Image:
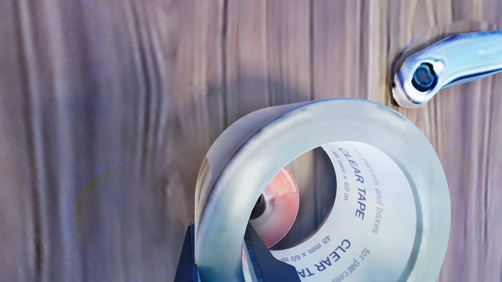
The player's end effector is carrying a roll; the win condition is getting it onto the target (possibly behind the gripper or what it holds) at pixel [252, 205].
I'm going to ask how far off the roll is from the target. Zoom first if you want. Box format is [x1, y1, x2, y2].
[110, 20, 370, 280]
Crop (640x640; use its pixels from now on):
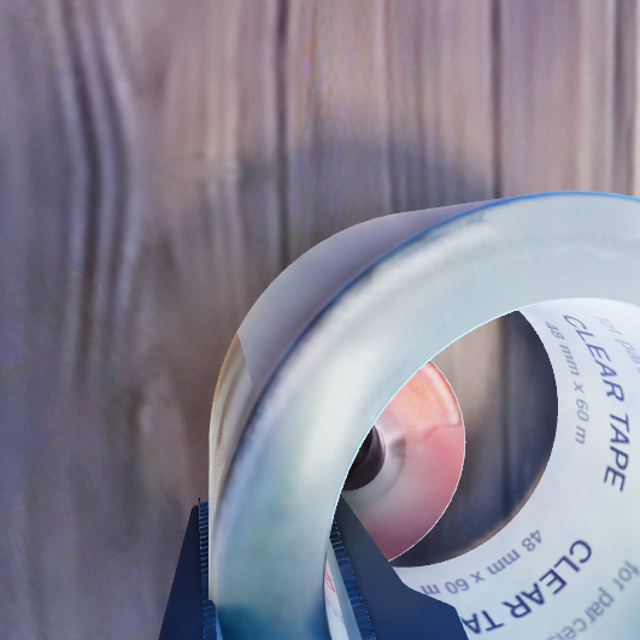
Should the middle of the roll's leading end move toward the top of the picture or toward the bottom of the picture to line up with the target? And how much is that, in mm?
down, 8.1 mm
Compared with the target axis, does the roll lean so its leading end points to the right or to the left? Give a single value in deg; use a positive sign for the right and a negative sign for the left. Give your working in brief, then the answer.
Leading end at (426, 424)
50 mm back along its center line: (524, 507)
If it were straight, that would be at (521, 504)
The difference has a component of 3.0 px to the right
At about 4.85 px/mm, that's 3.0 / 4.85 = 0.6 mm
Its rear end leans asin(0.6 / 50) = 1° that way, so its leading end points to the left
Final answer: -1
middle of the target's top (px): (350, 456)
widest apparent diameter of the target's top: 253 px
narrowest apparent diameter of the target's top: 230 px
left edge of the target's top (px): (221, 466)
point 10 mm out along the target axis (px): (359, 470)
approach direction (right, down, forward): [-0.22, -0.08, 0.97]
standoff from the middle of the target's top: 2.6 mm
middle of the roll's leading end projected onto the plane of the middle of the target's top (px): (422, 421)
